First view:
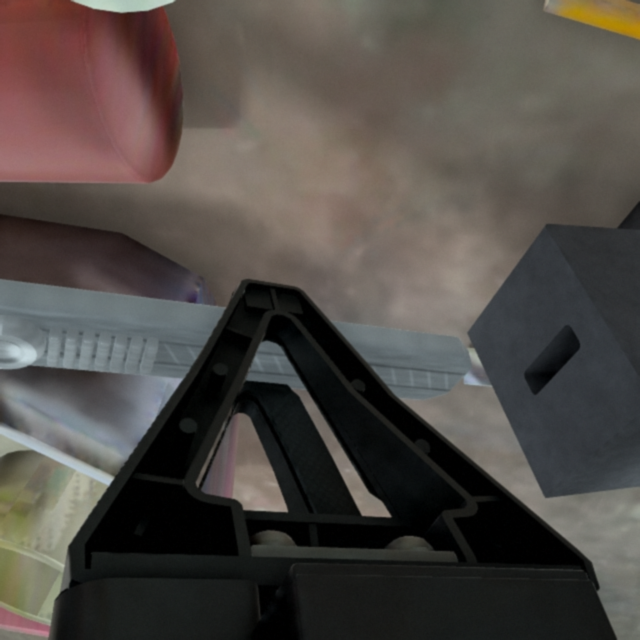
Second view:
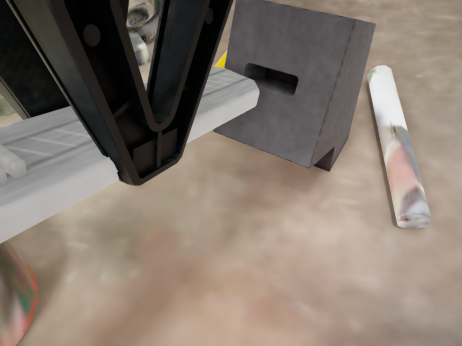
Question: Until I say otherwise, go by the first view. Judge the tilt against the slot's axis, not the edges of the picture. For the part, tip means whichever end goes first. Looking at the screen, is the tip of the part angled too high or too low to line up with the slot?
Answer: Too low
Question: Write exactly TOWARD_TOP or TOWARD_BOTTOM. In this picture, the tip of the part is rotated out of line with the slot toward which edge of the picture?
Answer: TOWARD_BOTTOM
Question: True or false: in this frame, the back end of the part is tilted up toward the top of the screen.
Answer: True
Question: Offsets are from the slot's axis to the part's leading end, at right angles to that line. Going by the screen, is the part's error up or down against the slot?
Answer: The error is down on the screen.
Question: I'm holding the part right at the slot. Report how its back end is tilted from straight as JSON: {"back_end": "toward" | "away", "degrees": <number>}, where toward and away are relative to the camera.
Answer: {"back_end": "away", "degrees": 3}
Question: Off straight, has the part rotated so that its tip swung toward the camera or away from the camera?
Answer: Toward the camera
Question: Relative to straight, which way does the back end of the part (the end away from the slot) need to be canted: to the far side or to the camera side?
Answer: Camera side
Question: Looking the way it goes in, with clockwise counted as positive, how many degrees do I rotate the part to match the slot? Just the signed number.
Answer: -5
